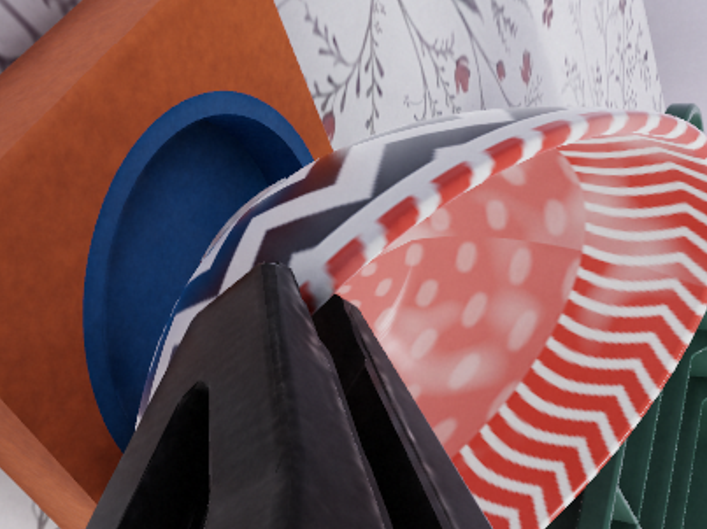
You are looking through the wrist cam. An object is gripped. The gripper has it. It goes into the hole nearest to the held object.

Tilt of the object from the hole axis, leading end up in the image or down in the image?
up
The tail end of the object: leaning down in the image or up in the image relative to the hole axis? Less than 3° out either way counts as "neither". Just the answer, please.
down
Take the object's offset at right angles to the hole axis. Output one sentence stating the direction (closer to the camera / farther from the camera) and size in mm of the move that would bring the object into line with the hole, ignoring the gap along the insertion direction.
Move it 1.4 mm closer to the camera.
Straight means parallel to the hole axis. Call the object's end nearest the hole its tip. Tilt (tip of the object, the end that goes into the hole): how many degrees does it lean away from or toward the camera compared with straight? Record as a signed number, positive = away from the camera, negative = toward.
13°
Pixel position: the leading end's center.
(294, 272)
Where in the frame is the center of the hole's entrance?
(234, 294)
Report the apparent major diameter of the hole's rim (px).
358 px
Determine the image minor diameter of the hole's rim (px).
221 px
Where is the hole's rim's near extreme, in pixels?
(104, 284)
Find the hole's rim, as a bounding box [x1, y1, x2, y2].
[103, 114, 326, 470]
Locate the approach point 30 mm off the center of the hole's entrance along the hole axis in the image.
(358, 307)
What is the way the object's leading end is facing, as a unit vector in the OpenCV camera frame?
[-0.53, -0.56, 0.63]
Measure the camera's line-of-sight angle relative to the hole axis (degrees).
53°
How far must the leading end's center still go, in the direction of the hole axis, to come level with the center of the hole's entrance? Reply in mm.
13.8 mm
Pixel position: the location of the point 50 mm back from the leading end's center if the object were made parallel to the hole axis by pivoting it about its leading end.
(540, 293)
